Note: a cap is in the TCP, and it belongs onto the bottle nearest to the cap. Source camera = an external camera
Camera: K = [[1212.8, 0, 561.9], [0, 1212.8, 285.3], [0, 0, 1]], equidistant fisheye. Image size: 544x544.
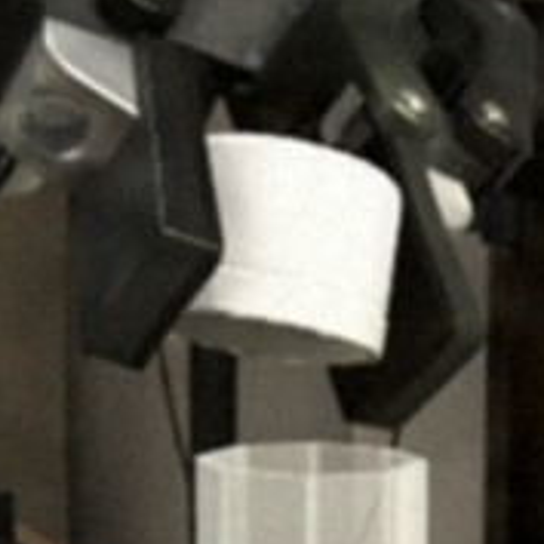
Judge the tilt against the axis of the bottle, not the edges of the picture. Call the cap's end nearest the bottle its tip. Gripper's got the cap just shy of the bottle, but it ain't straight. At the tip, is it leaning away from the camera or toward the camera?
Toward
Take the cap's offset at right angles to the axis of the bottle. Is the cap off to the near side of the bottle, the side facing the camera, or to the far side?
far
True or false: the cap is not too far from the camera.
False
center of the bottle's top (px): (311,458)
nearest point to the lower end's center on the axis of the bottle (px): (312,349)
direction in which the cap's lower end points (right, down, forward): [-0.14, 0.97, -0.21]
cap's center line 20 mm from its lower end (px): (283,187)
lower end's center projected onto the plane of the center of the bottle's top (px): (251,444)
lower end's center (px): (252,343)
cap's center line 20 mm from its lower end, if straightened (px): (256,179)
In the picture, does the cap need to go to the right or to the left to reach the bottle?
It needs to go to the right.
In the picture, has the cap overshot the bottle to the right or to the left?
It has overshot to the left.
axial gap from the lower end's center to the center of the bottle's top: 13 mm
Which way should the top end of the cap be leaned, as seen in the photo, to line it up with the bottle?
Left
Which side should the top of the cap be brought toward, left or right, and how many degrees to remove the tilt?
Left, 9.4°
